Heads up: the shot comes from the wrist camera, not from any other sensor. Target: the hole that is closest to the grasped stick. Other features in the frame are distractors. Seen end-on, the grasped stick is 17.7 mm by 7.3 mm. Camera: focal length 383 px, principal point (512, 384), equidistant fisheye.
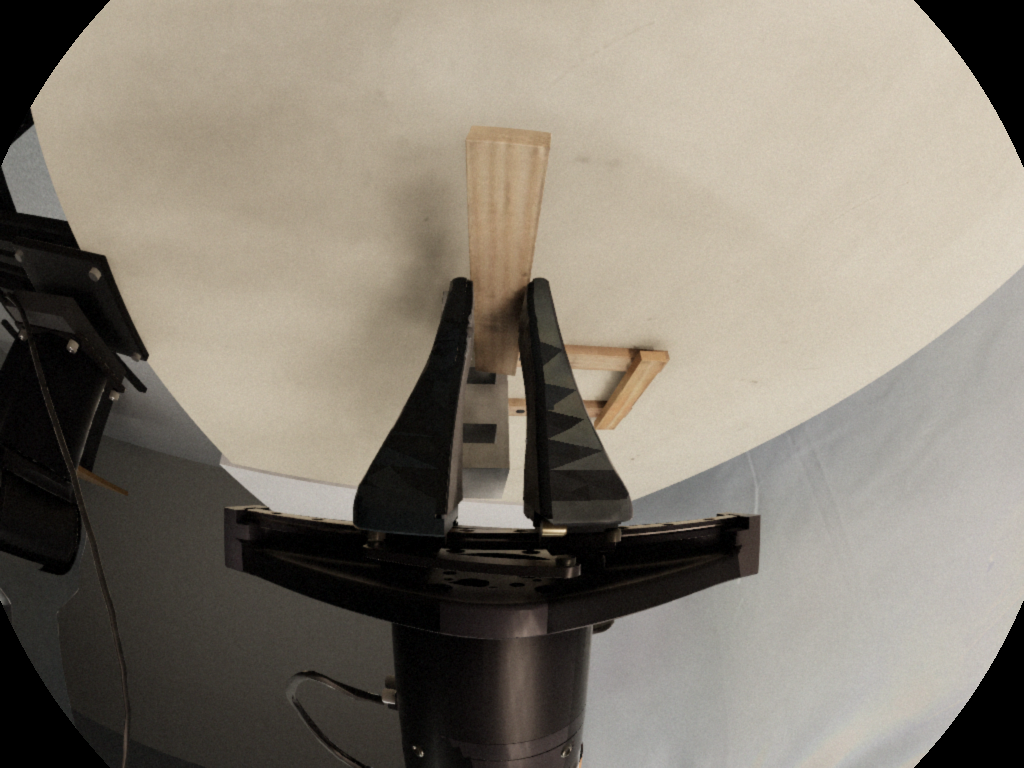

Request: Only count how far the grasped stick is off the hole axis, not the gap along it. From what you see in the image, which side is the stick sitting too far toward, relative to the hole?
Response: The right
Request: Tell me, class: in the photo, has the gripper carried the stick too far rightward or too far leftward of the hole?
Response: It has carried it too far rightward.
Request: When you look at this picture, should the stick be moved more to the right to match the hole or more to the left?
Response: left
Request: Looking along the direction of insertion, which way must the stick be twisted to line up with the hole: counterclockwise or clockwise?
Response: counterclockwise
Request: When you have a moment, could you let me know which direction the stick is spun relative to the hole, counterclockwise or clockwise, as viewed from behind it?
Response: Clockwise
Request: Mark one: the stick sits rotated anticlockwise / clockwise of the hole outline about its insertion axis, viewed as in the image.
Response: clockwise
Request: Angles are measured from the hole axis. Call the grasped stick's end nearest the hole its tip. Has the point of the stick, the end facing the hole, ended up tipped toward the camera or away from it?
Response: Away from it
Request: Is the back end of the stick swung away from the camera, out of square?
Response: No
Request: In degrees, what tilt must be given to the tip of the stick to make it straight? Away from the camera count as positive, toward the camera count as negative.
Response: -6°
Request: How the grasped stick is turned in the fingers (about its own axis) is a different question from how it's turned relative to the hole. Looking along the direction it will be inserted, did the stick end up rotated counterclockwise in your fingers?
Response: No
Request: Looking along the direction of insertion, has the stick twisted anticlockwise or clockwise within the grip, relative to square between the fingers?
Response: clockwise
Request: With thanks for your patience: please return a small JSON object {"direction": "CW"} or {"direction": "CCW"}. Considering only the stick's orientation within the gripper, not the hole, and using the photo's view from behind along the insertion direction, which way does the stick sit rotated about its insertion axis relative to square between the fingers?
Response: {"direction": "CW"}
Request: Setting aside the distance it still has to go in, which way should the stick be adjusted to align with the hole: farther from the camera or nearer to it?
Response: Nearer
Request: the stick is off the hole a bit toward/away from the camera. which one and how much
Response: away, 3 mm
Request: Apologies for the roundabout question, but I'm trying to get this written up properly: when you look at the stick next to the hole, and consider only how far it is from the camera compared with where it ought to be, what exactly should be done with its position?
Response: Move it closer to the camera
